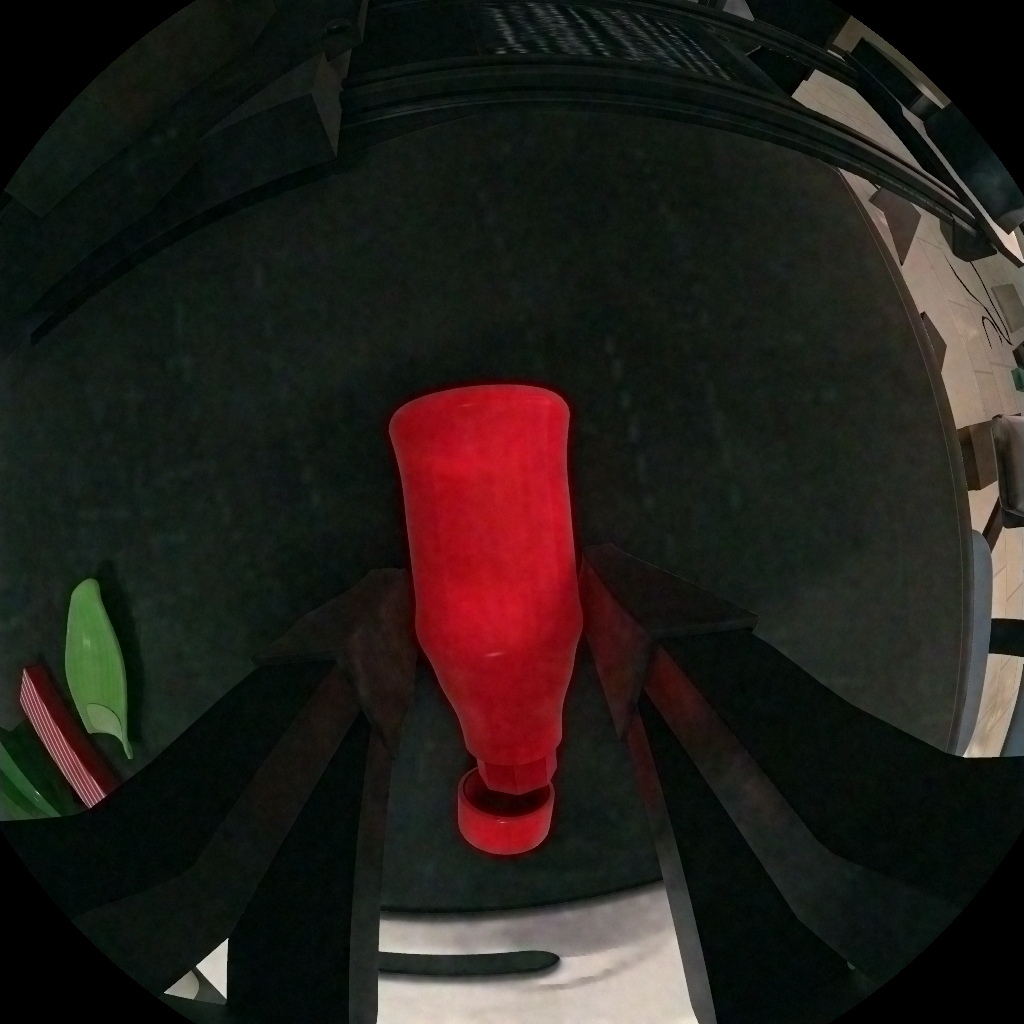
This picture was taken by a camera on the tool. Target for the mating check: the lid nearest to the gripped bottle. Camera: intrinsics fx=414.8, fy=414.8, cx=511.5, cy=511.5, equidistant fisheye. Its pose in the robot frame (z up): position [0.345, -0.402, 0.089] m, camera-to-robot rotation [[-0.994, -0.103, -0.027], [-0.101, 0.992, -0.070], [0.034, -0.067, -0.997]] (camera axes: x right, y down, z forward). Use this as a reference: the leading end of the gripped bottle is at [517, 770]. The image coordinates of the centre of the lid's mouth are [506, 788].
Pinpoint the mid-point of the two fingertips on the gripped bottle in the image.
[495, 585]
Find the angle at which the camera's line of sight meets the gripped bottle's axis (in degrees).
50.7
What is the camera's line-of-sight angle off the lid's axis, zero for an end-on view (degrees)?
48.8
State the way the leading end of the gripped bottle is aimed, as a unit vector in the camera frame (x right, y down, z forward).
[0.10, 0.99, 0.06]
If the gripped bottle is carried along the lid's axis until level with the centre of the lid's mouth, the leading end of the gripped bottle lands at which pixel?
[516, 788]
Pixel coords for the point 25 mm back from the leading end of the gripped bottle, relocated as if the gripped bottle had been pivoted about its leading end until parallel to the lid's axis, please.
[526, 664]
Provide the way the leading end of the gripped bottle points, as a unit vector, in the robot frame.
[-0.20, 0.97, -0.13]
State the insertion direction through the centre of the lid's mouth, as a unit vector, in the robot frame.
[-0.05, 0.99, -0.12]
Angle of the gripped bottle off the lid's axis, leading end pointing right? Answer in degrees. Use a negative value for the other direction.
8.8
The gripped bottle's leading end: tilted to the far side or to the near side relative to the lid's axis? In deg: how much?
1.0° to the far side
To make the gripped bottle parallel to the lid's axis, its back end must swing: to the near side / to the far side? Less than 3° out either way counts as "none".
none
